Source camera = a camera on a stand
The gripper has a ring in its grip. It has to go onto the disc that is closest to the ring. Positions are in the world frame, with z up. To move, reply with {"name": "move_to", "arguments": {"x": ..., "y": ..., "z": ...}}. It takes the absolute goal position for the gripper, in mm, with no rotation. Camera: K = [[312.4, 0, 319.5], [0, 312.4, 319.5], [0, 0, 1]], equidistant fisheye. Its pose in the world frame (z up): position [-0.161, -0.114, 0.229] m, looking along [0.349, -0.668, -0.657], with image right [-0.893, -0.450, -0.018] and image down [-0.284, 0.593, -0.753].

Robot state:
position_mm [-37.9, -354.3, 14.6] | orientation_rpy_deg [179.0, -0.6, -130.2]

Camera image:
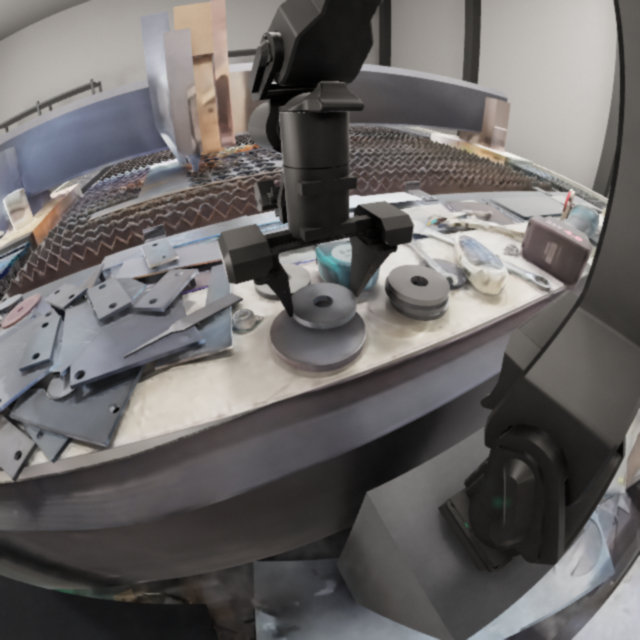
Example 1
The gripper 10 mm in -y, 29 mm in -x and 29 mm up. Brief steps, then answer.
Now at [-37.9, -354.3, 14.6]
Move by [-29.0, -10.0, 29.0]
x: -37.9 - 29.0 = -66.9
y: -354.3 - 10.0 = -364.3
z: 14.6 + 29.0 = 43.6
Final answer: {"name": "move_to", "arguments": {"x": -66.9, "y": -364.3, "z": 43.6}}
